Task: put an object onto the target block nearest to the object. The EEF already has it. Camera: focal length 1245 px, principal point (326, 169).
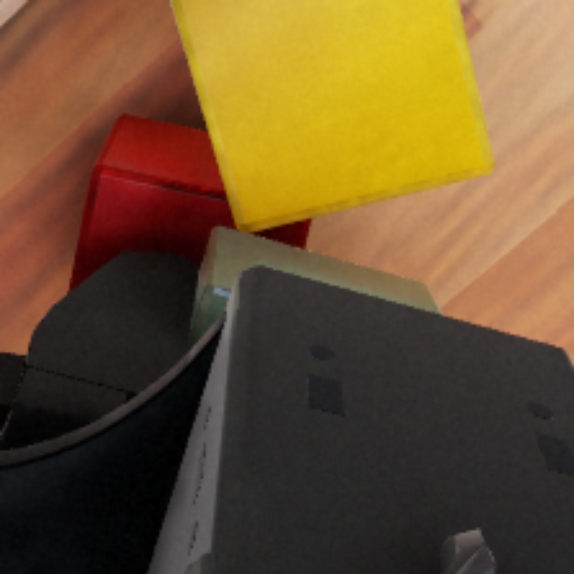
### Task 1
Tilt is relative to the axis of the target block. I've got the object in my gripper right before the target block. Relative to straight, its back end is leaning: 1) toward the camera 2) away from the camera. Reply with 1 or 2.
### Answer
1
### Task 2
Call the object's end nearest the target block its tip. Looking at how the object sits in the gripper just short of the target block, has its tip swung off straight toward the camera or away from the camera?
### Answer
Its tip has swung 6° away from the camera.
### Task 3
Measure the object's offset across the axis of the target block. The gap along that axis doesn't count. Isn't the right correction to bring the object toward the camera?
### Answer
Yes
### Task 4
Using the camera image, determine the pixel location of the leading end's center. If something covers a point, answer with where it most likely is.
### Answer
(290, 357)
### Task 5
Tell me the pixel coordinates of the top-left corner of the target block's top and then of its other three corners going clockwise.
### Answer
(91, 164), (314, 212), (267, 407), (52, 365)
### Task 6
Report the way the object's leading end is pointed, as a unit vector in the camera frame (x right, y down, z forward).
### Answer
[-0.06, -0.19, 0.98]
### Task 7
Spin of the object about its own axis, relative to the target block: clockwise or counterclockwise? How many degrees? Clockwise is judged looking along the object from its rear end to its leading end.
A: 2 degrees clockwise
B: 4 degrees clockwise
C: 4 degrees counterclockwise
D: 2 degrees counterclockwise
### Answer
B
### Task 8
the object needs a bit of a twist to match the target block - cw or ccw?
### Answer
ccw
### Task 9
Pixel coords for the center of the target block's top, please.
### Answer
(182, 289)
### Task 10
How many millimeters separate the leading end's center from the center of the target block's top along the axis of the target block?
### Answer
8 mm
